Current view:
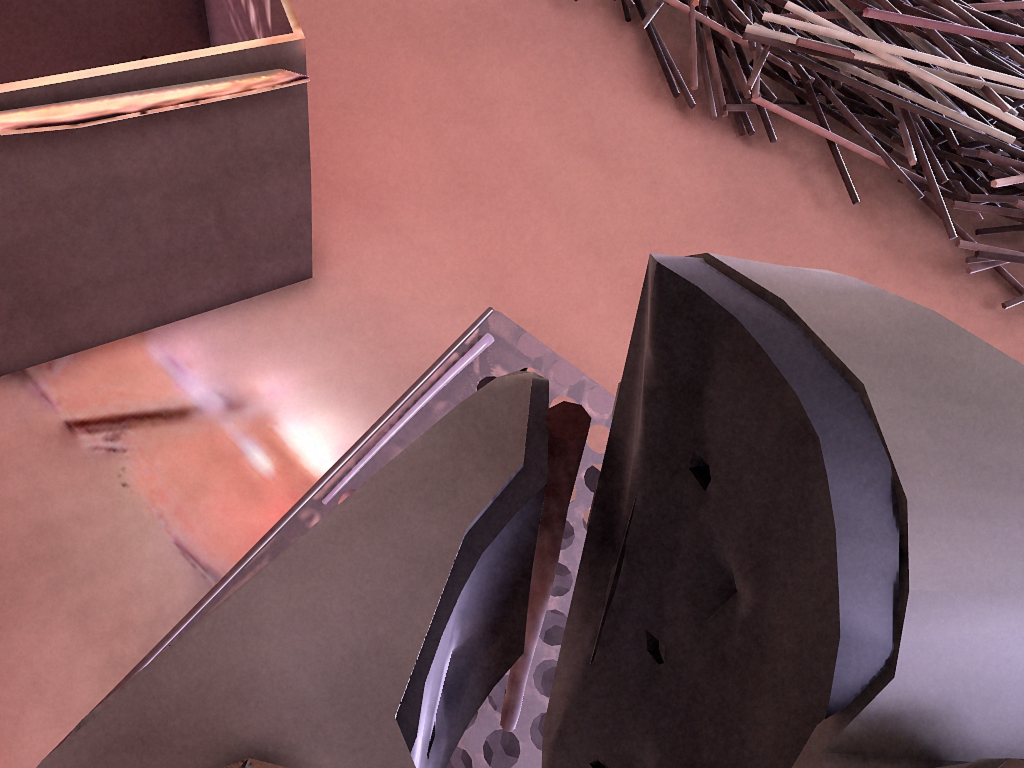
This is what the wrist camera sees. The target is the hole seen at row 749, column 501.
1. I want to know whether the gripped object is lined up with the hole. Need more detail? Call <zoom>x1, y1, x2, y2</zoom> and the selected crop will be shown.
<zoom>440, 628, 580, 768</zoom>
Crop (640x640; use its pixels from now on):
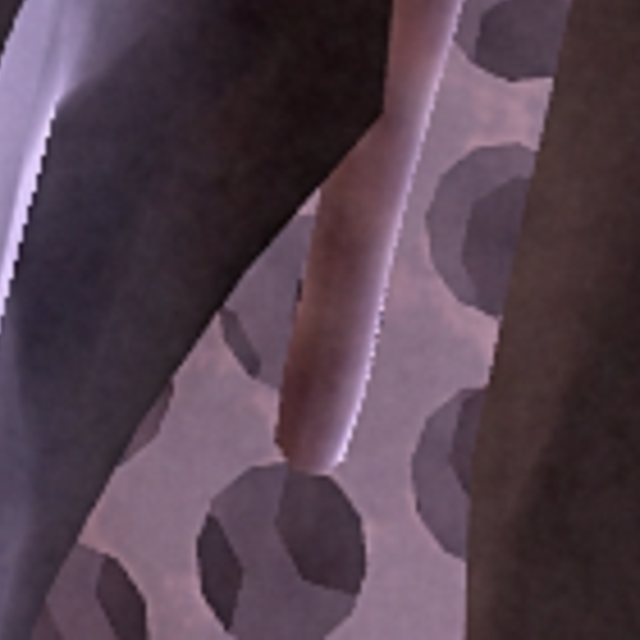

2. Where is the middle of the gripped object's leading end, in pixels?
(312, 435)

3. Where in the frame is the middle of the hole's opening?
(283, 556)

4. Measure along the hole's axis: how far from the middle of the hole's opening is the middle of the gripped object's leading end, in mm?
Can't tell exactly when looking along the axis: roughly 0 to 15 mm. A side view would help.

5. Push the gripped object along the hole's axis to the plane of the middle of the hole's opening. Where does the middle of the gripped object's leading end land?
(272, 451)

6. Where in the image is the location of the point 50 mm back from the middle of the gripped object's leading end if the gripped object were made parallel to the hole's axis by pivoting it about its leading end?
(567, 333)

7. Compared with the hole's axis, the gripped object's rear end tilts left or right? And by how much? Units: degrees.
left, 7°

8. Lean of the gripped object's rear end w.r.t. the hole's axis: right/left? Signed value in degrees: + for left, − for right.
7

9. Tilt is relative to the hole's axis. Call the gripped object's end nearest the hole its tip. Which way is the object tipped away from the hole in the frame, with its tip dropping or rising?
dropping

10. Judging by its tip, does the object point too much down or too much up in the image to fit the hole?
down

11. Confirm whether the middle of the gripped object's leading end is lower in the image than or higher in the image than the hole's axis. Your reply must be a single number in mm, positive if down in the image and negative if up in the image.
-4.5

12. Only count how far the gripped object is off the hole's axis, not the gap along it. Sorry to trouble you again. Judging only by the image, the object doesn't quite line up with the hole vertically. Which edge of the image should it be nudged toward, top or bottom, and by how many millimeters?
Bottom, 4.5 mm

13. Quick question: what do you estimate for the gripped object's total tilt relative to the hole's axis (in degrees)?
10°

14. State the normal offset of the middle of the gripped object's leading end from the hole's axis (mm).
4.5 mm
